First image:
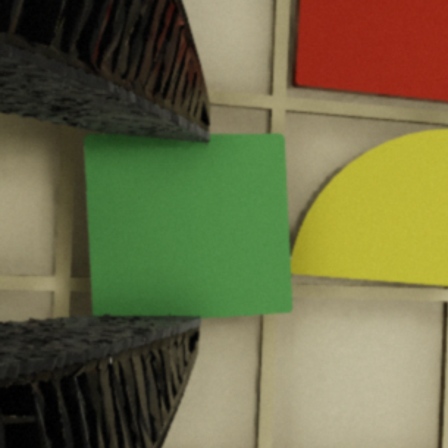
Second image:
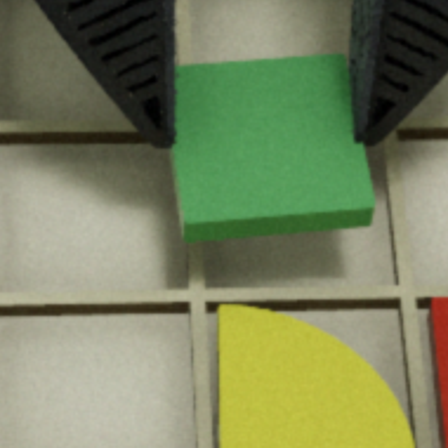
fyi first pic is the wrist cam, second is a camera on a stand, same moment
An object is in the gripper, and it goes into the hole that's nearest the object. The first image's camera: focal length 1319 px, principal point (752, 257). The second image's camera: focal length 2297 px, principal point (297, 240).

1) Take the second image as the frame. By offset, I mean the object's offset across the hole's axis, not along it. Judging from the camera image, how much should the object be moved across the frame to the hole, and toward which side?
5 mm toward the right
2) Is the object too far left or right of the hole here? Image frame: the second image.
left
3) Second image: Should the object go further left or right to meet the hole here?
right
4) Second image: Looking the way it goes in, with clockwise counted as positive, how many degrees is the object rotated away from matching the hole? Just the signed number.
-5
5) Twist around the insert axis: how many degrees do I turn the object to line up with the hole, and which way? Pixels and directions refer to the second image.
5°, clockwise
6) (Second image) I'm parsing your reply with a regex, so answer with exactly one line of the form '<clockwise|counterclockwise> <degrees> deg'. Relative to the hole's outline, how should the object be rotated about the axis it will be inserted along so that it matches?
clockwise 5 deg
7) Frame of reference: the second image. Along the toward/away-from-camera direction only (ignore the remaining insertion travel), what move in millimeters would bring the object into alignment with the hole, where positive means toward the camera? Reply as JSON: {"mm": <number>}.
{"mm": -2}
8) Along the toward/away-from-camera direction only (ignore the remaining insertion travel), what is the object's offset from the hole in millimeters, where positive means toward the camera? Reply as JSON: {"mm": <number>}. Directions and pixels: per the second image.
{"mm": 2}
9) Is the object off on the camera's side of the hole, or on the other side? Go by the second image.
the camera's side
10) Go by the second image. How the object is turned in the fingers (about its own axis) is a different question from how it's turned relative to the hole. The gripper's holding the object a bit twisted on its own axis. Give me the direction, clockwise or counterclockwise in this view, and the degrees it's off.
Counterclockwise, 5°
